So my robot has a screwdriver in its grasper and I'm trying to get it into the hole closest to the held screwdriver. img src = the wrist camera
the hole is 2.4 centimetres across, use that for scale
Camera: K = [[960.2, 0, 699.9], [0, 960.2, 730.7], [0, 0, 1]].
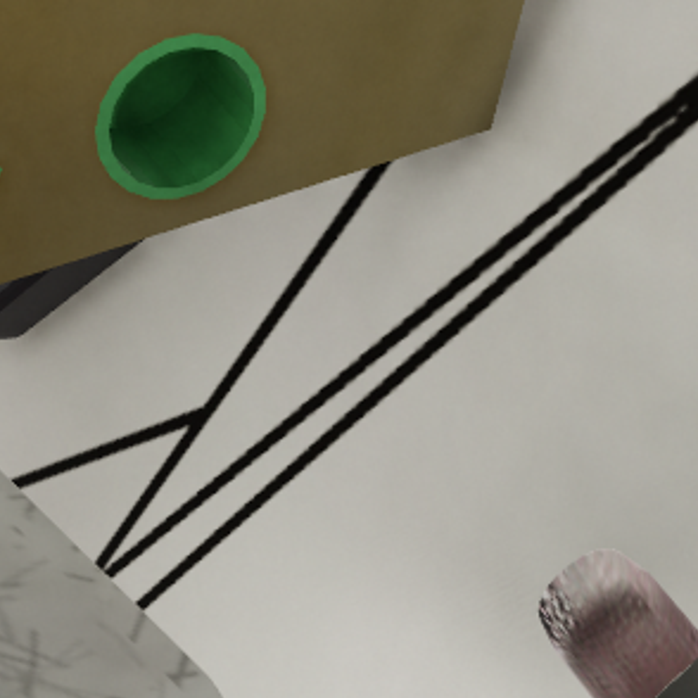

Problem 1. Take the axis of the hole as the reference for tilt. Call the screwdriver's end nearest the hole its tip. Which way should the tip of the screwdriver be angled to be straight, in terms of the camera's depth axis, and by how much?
Toward the camera, 13.6°
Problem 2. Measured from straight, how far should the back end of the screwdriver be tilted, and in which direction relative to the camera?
13.6°, away from the camera
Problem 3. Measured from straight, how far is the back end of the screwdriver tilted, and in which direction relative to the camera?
13.6°, toward the camera
